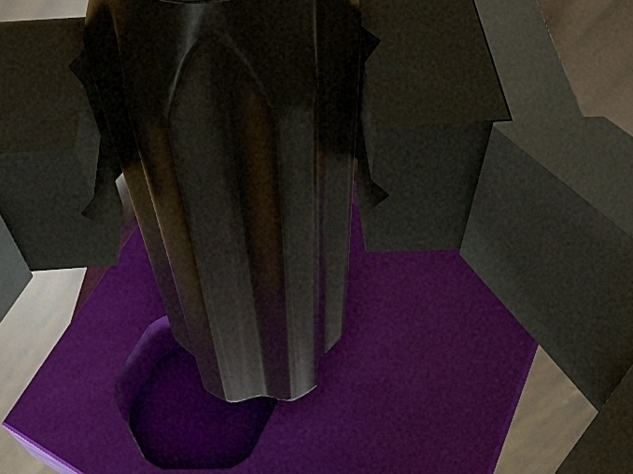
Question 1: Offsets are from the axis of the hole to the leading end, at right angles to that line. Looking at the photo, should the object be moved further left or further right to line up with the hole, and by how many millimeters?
Further left, 10.0 mm

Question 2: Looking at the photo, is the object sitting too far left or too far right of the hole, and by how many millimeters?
Too far right, 10.0 mm

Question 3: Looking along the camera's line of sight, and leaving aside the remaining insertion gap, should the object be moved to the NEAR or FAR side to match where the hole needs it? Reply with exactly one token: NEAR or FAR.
NEAR

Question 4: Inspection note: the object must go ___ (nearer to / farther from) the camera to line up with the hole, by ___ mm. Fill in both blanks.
Nearer to, 3.0 mm

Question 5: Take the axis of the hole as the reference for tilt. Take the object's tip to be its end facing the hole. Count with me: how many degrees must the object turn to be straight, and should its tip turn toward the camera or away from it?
3 degrees, away from the camera.

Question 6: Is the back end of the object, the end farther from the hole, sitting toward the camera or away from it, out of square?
Away from it

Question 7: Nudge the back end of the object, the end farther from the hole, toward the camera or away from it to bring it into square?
Toward the camera
